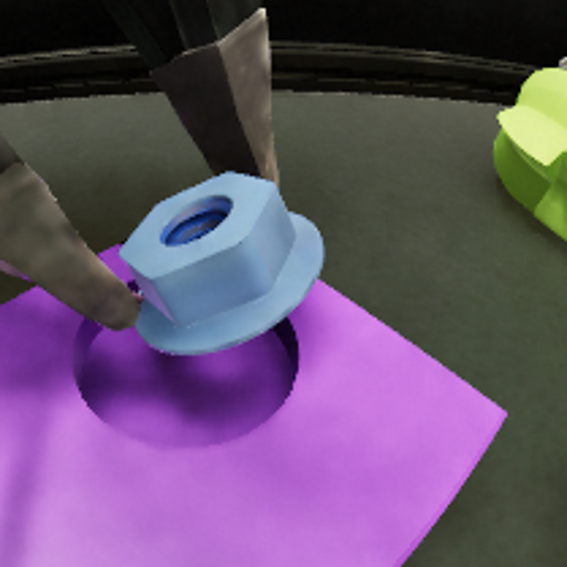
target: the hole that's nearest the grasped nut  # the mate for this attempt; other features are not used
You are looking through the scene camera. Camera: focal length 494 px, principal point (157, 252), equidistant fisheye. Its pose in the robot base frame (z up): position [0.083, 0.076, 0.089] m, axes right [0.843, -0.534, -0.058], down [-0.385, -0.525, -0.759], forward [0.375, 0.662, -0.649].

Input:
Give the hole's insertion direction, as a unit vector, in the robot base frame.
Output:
[0.00, 0.00, -1.00]
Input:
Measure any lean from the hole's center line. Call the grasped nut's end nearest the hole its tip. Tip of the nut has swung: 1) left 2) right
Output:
2
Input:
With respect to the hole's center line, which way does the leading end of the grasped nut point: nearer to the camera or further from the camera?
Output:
nearer
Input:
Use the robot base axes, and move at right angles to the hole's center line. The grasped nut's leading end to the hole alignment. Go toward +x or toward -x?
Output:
-x
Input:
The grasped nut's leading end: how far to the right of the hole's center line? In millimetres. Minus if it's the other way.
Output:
+6.7
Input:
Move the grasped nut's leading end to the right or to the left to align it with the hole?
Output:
left
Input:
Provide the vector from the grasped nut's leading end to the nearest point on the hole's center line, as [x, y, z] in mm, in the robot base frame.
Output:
[-9.5, -1.5, 0.0]
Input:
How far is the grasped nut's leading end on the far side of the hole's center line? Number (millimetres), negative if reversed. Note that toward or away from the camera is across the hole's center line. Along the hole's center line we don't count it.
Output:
+6.9
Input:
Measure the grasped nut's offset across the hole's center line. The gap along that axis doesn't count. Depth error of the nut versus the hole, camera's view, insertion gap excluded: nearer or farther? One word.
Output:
farther
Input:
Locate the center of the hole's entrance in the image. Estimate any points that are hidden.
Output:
(185, 346)
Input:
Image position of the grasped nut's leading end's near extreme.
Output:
(222, 352)
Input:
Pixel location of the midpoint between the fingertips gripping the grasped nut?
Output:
(202, 252)
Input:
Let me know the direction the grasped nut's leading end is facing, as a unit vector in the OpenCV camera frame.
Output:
[0.47, 0.76, 0.44]
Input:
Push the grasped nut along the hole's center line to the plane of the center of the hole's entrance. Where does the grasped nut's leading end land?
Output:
(224, 316)
